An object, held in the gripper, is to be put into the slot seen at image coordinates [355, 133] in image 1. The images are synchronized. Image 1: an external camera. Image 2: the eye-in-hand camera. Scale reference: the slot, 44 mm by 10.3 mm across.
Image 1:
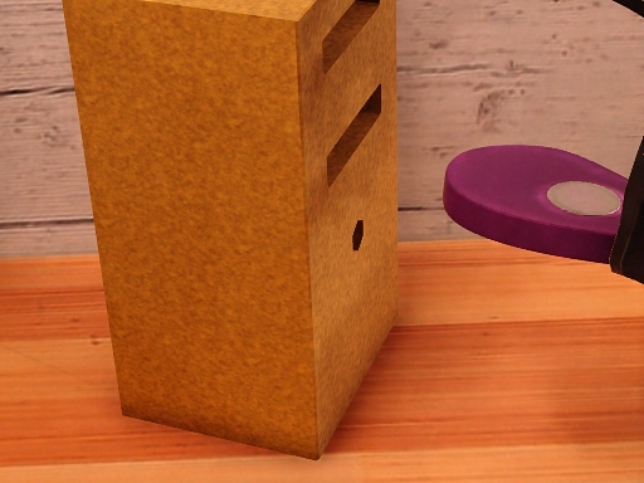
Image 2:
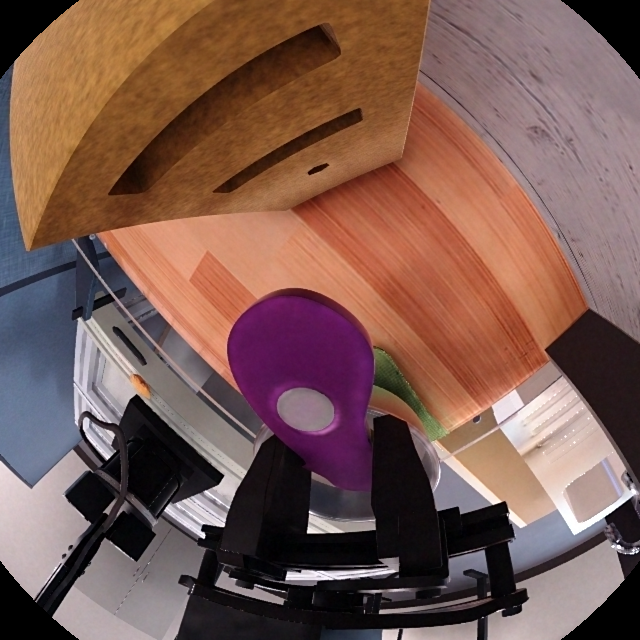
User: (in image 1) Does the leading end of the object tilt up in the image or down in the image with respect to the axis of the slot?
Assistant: Up
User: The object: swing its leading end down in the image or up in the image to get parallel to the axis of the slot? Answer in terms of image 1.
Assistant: Down
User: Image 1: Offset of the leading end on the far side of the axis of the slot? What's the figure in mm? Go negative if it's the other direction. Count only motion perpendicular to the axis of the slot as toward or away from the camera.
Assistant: -20
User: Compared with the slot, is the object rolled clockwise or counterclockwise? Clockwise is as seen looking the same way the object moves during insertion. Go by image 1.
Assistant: Clockwise
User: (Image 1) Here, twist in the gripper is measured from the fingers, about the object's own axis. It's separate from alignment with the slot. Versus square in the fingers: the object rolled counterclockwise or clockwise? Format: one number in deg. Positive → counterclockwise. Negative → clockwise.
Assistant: -3
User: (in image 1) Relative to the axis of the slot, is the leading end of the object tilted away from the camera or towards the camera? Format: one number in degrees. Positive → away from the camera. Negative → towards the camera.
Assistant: 0
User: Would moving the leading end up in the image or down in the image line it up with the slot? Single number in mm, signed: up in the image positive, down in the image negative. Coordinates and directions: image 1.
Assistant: 7
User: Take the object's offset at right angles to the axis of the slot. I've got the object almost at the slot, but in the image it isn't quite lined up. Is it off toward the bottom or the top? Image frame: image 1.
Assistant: bottom
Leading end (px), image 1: (447, 176)
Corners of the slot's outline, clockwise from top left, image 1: (381, 81), (381, 113), (327, 190), (326, 156)
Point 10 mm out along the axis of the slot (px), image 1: (389, 139)
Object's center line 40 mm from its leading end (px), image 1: (600, 209)
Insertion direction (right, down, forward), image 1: [-0.93, -0.17, 0.31]
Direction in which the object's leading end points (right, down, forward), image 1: [-0.92, -0.22, 0.32]
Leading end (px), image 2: (265, 296)
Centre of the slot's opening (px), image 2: (284, 152)
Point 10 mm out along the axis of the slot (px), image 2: (300, 184)
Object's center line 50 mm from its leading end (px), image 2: (335, 429)
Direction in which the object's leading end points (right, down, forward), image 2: [-0.40, -0.87, -0.30]
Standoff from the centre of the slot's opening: 33 mm
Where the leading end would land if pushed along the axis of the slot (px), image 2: (215, 190)
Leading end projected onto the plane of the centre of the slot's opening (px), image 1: (328, 156)
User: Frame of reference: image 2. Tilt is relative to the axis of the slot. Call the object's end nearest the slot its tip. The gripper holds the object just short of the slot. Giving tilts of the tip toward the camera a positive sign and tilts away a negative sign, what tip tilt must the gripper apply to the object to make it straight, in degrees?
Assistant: -3°
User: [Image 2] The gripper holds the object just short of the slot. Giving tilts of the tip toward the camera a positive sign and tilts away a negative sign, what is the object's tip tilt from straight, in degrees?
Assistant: +3°
